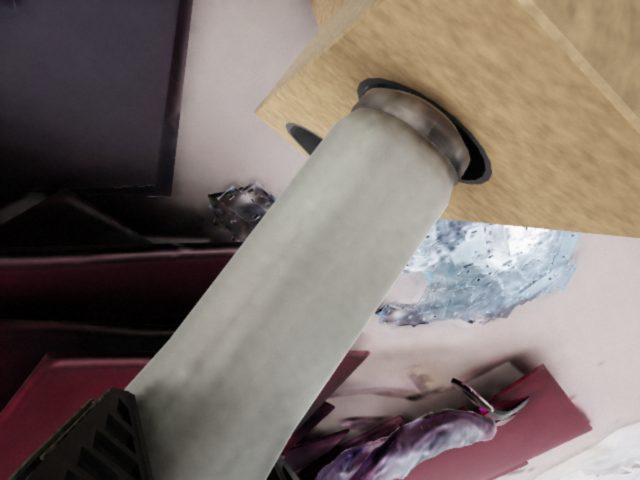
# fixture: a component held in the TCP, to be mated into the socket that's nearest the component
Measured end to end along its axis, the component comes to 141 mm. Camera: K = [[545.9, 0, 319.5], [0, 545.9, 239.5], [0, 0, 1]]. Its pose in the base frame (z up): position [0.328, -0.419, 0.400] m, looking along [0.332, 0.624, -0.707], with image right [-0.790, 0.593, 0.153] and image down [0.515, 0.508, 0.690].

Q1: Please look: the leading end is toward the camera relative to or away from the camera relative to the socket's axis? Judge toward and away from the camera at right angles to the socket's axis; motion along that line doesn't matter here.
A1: toward
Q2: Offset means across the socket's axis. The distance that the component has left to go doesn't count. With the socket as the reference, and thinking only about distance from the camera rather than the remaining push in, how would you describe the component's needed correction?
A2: Further from the camera
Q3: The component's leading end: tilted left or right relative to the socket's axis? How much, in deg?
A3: left, 1°
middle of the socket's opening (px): (421, 134)
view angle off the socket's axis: 69°
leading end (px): (423, 120)
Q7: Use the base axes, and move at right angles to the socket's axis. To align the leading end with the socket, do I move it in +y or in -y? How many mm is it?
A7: +y, 6.8 mm
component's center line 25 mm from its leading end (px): (344, 229)
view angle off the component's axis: 68°
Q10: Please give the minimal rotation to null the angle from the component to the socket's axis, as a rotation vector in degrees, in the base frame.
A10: [0, 1, -1]
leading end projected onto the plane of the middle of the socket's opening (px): (426, 116)
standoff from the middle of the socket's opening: 1.0 mm
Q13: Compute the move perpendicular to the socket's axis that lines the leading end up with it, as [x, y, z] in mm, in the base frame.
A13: [3.2, 6.8, -4.9]
